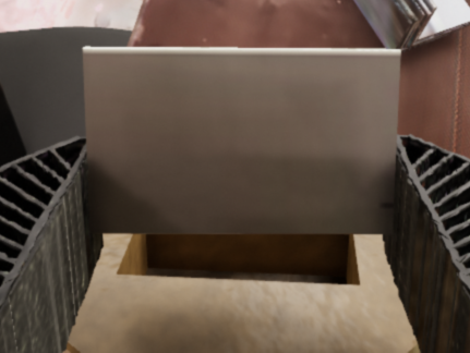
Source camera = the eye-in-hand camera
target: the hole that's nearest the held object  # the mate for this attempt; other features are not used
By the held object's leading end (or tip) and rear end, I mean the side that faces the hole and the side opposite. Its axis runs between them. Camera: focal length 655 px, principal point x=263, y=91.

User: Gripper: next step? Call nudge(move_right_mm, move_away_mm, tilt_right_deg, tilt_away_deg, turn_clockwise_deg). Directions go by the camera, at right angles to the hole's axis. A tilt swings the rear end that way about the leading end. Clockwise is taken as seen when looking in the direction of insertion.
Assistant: nudge(-0.1, 27.9, 0, -11, 4)
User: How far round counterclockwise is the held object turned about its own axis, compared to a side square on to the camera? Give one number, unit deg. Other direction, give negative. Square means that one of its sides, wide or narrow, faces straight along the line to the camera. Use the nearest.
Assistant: -1
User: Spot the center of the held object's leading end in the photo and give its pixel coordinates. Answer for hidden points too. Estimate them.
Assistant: x=242, y=207
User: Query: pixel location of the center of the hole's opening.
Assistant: x=242, y=242
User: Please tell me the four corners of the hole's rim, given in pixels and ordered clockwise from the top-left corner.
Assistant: x=144, y=207, x=350, y=215, x=360, y=285, x=116, y=274
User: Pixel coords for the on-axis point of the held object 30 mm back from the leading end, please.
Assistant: x=243, y=67
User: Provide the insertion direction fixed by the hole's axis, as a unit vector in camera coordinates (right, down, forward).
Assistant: [-0.02, 0.93, 0.37]
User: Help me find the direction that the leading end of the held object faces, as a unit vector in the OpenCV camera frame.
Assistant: [-0.01, 0.98, 0.18]
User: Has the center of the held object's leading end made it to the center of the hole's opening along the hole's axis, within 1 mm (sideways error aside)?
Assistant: No
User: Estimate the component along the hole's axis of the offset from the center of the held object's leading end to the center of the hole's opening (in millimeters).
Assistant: 28 mm
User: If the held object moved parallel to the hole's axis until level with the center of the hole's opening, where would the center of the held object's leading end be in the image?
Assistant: x=242, y=313
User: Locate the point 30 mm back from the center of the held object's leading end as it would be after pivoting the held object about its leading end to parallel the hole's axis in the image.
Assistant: x=243, y=75
